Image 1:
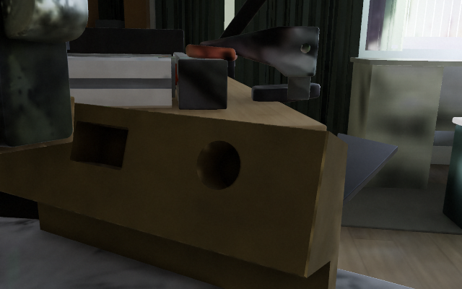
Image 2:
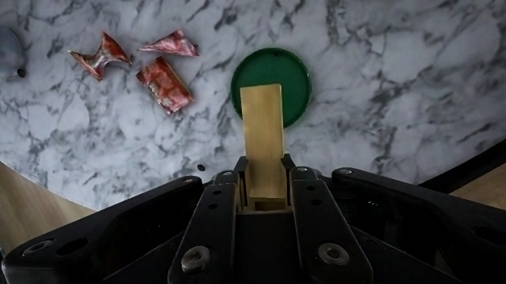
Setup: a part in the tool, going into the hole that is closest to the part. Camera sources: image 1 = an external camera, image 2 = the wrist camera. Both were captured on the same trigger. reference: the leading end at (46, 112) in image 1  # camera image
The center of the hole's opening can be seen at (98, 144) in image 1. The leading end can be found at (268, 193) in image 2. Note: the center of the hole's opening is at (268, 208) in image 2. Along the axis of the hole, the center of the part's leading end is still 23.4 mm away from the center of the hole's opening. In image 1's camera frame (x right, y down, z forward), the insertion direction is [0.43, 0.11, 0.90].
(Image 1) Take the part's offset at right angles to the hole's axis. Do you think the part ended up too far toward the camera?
No

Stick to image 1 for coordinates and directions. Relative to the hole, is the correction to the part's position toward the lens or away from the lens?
Toward the lens

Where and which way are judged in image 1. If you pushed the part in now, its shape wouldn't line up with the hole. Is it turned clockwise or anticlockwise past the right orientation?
It's turned clockwise past it.

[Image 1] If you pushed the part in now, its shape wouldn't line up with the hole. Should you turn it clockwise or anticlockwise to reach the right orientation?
Turn it anticlockwise.

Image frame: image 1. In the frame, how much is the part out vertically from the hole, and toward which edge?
7.6 mm, toward the top edge

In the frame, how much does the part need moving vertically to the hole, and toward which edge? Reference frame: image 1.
7.6 mm, toward the bottom edge

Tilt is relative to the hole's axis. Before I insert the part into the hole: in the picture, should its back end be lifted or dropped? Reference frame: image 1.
Lifted

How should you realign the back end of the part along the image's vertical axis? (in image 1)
Tilt it up
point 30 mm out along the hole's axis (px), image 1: (27, 133)
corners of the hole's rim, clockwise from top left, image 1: (76, 120), (128, 127), (121, 170), (69, 160)
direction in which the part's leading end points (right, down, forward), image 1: [0.44, -0.13, 0.89]
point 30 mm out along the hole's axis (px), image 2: (266, 179)
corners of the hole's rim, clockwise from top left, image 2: (254, 201), (284, 202), (285, 216), (252, 215)
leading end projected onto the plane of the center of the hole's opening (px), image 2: (270, 216)
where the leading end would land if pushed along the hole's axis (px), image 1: (98, 124)

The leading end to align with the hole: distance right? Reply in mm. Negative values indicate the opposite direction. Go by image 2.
-0.7

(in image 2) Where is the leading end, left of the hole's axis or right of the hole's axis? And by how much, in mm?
right, 0.7 mm
